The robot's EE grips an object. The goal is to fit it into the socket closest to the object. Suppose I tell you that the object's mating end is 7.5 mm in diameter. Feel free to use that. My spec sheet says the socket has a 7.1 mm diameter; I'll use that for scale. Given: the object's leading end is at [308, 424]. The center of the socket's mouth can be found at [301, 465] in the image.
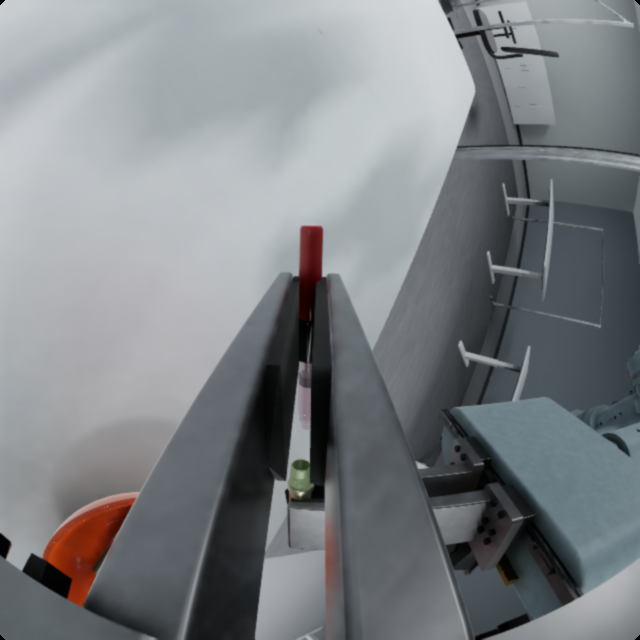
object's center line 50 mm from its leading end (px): [309, 297]
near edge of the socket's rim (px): [300, 470]
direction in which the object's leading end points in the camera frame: [-0.03, 0.92, 0.40]
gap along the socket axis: 20.7 mm
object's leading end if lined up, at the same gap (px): [302, 422]
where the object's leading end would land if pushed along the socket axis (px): [306, 467]
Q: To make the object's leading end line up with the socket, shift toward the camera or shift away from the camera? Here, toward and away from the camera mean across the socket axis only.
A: away
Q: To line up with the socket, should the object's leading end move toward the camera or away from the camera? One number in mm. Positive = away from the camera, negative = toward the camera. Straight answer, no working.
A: 1.3
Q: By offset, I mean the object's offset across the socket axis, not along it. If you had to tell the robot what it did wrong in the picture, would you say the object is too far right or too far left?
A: I'd say it's too far right.
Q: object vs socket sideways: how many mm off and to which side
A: 2.2 mm, right
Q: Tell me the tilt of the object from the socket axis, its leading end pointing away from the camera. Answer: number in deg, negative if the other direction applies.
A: 11
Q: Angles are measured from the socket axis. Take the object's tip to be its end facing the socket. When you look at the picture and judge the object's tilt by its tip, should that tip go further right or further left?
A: The tip should go further left.
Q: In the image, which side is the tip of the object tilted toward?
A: Right
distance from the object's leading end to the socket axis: 2.5 mm
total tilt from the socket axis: 12 degrees
